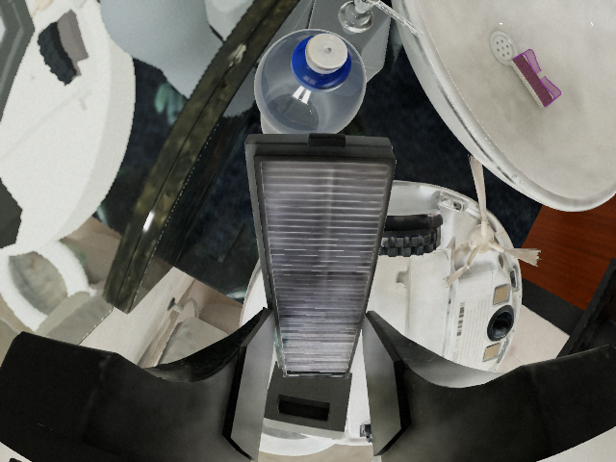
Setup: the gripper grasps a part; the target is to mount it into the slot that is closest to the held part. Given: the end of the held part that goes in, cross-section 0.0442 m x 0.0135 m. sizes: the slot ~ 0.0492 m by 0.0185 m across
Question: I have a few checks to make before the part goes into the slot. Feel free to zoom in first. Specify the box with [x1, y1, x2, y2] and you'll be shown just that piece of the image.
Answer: [140, 92, 510, 462]
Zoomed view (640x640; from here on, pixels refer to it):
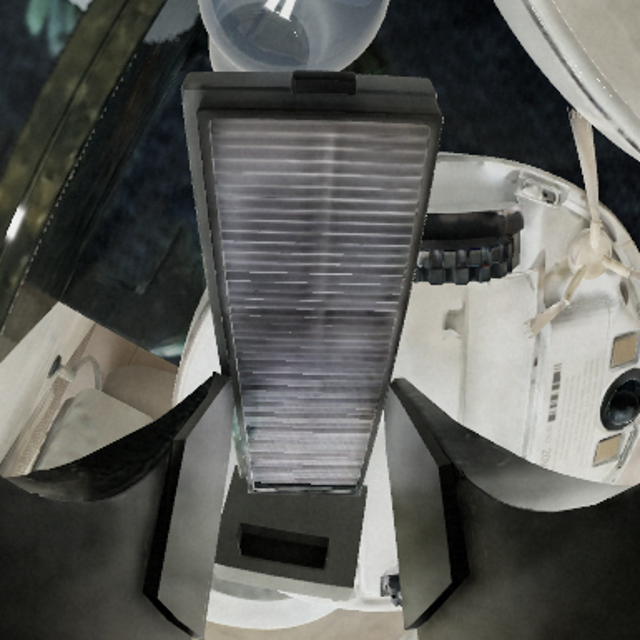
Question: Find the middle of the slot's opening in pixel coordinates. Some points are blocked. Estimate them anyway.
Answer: [280, 546]
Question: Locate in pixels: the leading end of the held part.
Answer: [299, 480]
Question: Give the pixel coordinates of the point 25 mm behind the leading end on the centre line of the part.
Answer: [300, 450]
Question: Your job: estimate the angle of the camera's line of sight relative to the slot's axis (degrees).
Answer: 16.2 degrees
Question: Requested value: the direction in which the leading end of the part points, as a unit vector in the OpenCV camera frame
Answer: [0.00, 0.76, 0.65]
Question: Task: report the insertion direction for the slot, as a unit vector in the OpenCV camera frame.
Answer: [0.01, 0.74, 0.67]
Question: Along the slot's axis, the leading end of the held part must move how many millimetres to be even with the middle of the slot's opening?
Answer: Can't tell exactly from this far: about 77 to 109 mm. A closer look would help.
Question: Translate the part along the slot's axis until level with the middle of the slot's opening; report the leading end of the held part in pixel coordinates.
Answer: [298, 552]
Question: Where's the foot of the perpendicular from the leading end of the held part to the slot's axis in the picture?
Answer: [273, 472]
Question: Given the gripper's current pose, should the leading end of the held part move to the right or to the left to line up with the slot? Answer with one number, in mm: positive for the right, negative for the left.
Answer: -9
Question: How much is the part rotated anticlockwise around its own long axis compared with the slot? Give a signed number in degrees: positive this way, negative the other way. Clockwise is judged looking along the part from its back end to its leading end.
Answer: 8.6
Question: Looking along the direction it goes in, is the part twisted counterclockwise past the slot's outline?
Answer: Yes.
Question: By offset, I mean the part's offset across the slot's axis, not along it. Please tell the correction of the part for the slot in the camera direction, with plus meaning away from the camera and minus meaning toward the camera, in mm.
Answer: +4 mm
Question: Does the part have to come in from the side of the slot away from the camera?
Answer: No
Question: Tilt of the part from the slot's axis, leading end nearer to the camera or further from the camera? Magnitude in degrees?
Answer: Nearer, 1.4 degrees
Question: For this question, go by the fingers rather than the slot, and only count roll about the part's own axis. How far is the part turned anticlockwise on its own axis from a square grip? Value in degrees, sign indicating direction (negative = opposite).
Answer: -0.4
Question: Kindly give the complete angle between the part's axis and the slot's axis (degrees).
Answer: 1.5 degrees
